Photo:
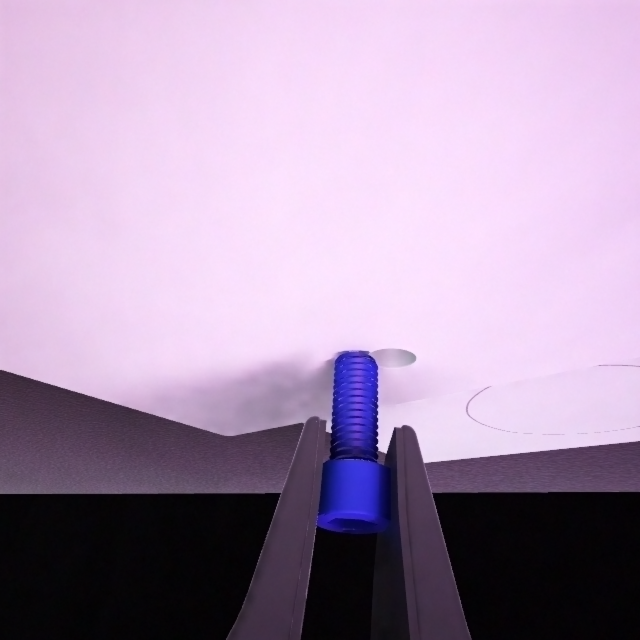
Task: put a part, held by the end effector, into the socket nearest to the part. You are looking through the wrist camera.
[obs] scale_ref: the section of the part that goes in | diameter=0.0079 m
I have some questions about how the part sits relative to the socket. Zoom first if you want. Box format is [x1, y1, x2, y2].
[190, 320, 430, 560]
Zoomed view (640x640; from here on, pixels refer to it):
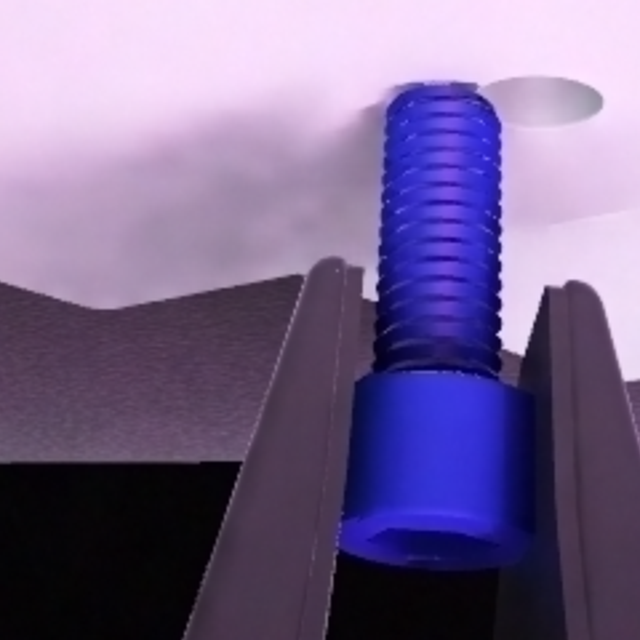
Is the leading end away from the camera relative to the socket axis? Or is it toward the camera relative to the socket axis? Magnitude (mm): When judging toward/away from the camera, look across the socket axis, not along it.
Toward, 0.7 mm
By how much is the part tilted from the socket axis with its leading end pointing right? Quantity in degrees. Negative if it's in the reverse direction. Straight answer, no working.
0
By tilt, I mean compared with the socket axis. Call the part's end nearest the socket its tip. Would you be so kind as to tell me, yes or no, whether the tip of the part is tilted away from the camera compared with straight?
Yes
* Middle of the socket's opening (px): [537, 104]
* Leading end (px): [443, 116]
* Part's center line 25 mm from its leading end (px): [434, 493]
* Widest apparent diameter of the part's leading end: 116 px
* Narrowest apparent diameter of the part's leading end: 59 px
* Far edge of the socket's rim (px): [535, 129]
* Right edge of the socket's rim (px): [602, 106]
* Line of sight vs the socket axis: 66 degrees
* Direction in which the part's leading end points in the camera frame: [0.07, -0.81, 0.59]
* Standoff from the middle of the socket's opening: 1.3 mm
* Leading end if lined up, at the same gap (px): [537, 121]
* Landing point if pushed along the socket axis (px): [444, 99]
